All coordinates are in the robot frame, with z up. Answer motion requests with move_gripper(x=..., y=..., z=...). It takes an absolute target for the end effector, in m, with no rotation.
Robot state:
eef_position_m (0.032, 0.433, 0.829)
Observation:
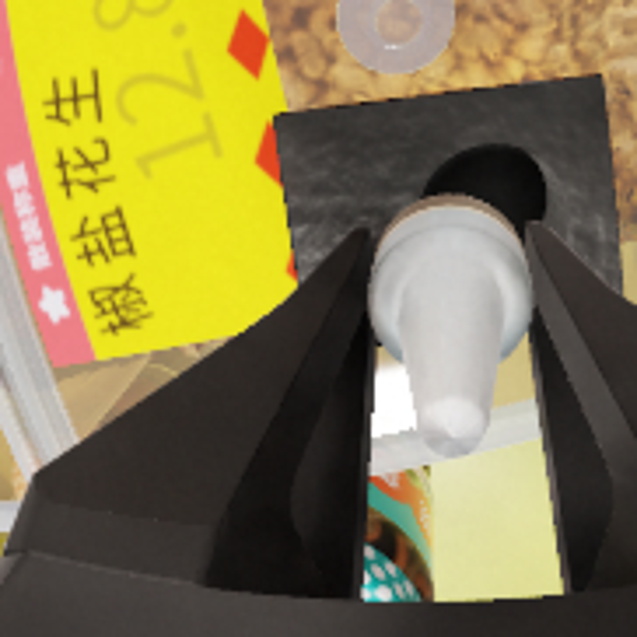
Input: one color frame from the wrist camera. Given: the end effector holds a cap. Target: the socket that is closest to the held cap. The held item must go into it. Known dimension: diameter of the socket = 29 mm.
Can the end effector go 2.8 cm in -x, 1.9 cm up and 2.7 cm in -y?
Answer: move_gripper(x=0.004, y=0.406, z=0.848)
